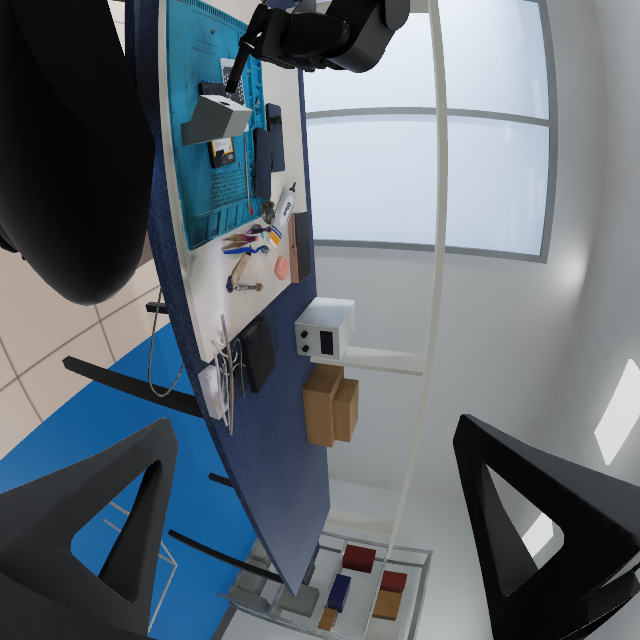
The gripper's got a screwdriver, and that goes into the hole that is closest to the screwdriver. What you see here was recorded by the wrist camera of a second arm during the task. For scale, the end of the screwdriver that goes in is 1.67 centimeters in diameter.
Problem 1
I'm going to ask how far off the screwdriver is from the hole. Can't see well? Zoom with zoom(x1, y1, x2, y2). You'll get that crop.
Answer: zoom(180, 60, 280, 160)
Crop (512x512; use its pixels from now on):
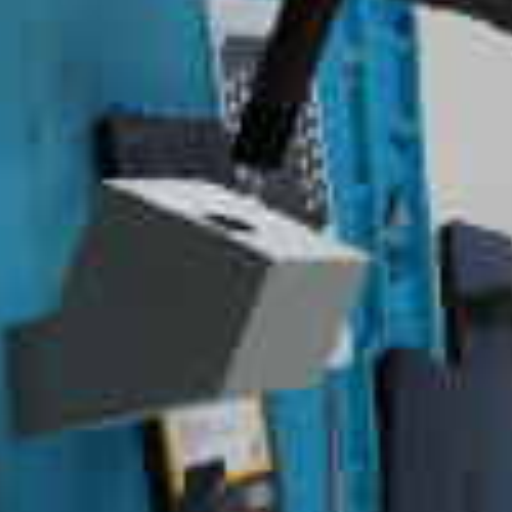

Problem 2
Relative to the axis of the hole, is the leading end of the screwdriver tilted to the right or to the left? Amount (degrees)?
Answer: Right, 4 deg

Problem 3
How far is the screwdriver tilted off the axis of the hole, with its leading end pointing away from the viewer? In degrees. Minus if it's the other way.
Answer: -5
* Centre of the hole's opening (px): [229, 222]
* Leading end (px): [254, 166]
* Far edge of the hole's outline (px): [232, 217]
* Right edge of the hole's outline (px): [257, 231]
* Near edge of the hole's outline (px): [227, 228]
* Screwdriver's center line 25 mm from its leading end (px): [280, 88]
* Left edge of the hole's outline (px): [202, 214]
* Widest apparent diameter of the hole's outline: 58 px
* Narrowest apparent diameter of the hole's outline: 12 px
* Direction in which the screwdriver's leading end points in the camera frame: [-0.37, 0.72, 0.58]
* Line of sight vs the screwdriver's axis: 86 deg
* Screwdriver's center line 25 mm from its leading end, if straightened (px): [286, 90]
